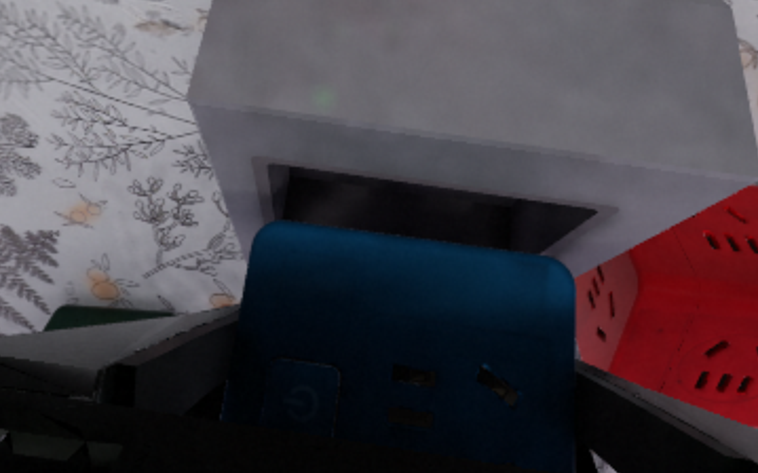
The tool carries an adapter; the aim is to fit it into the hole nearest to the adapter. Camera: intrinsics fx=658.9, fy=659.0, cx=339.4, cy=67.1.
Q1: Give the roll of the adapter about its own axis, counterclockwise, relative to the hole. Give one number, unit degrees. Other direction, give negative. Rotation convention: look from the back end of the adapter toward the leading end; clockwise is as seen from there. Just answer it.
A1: +3
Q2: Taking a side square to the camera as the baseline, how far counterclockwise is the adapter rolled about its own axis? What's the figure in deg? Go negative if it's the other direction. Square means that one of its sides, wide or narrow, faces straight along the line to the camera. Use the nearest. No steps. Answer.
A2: -3
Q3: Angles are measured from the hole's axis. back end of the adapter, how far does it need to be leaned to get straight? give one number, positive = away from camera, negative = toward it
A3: -8°
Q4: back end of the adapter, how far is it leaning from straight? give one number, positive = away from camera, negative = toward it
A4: +8°
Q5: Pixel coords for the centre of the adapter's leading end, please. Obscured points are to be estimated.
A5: (403, 251)
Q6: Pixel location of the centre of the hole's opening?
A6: (409, 228)
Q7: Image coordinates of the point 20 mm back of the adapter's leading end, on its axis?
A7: (394, 347)
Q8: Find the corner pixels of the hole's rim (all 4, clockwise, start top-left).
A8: (266, 162), (601, 210), (509, 275), (277, 241)
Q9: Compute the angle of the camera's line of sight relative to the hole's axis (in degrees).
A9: 75
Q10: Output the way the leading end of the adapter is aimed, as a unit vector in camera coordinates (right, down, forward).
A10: [0.14, -0.93, 0.35]
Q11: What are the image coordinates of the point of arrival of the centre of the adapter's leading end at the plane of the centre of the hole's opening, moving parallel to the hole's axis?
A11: (406, 225)
